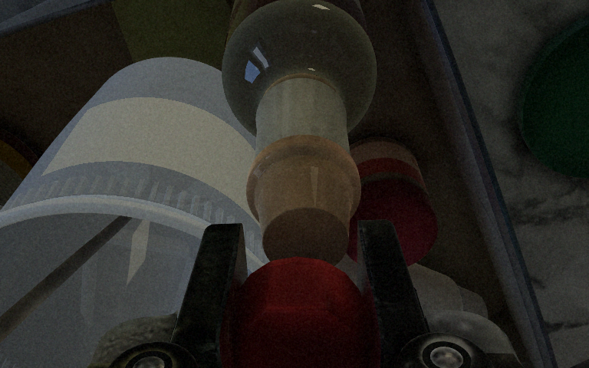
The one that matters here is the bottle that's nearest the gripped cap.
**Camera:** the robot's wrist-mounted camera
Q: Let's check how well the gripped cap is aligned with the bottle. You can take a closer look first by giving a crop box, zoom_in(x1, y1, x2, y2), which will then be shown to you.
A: zoom_in(130, 118, 380, 368)
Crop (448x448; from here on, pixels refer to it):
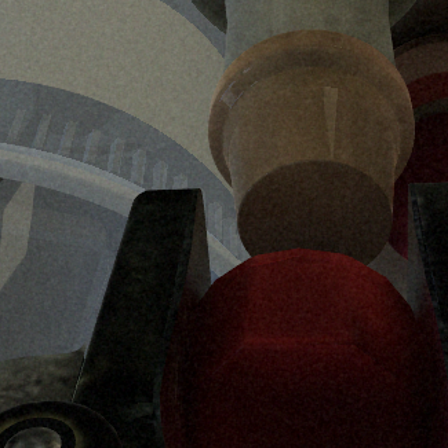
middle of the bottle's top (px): x=314, y=223
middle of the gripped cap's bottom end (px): x=303, y=349
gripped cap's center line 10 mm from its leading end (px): x=303, y=413
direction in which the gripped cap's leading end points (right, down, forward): [0.00, -0.41, 0.91]
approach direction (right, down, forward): [-0.01, -0.54, 0.84]
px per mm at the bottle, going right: 8.8
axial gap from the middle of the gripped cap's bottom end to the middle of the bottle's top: 17.3 mm
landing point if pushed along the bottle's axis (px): x=300, y=242
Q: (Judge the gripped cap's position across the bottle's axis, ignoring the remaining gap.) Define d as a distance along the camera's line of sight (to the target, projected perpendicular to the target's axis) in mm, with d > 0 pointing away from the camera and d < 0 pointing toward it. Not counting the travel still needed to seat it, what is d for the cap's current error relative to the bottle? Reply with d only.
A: 2.6
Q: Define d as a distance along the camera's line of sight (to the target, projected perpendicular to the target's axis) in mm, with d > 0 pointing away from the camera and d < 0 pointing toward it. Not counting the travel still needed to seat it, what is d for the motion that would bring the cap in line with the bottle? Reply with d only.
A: -2.6
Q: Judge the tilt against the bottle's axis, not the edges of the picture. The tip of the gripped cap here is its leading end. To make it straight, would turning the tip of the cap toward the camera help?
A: Yes
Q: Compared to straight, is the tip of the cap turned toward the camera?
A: No
